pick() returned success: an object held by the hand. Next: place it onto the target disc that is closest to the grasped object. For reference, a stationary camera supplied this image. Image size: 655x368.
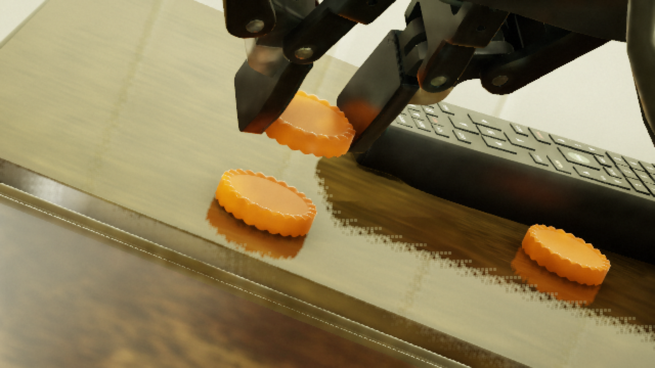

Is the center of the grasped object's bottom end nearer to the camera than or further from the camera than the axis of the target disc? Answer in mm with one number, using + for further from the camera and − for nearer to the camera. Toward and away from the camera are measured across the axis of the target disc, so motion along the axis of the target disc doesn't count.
-1.4

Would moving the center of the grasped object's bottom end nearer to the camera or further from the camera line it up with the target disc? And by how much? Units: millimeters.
Further, 1.4 mm

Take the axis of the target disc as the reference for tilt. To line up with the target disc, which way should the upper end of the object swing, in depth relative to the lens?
Away from the lens
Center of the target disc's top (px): [270, 192]
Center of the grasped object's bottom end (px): [299, 131]
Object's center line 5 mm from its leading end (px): [305, 117]
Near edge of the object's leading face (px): [292, 150]
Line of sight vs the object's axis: 67 degrees
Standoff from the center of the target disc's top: 22.7 mm
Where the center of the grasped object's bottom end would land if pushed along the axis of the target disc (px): [272, 195]
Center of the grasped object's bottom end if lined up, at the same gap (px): [297, 128]
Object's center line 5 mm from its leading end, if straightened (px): [305, 117]
